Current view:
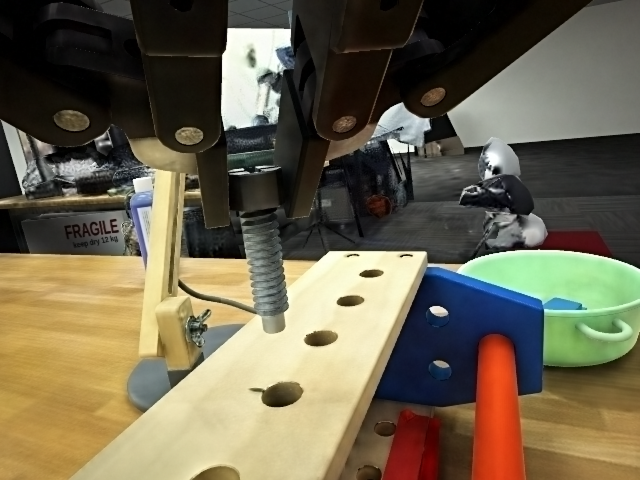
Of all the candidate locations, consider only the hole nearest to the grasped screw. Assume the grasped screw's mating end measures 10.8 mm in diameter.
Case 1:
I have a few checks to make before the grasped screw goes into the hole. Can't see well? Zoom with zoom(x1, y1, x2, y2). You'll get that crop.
zoom(140, 200, 410, 470)
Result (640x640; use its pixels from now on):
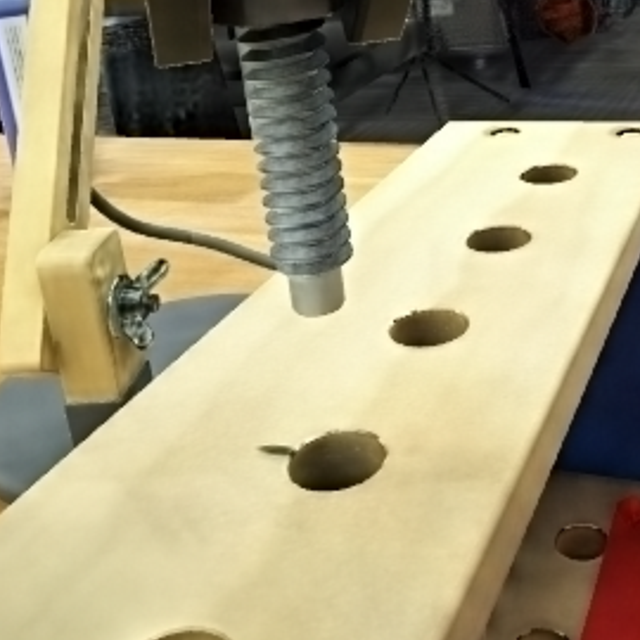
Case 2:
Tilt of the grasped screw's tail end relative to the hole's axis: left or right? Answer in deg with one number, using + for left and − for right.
-1
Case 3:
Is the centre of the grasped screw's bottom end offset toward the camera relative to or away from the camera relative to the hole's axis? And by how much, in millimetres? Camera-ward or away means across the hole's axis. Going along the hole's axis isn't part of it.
toward, 3 mm
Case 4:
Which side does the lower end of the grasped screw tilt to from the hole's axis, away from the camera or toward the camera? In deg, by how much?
away, 1°
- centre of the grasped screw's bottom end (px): x=319, y=305
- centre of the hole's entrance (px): x=336, y=459
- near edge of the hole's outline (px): x=341, y=489
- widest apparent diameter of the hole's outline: 100 px
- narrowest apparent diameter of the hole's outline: 57 px
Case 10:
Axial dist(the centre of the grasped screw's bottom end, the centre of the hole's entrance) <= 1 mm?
no
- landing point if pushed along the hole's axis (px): x=345, y=471
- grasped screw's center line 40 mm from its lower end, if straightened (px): x=274, y=18
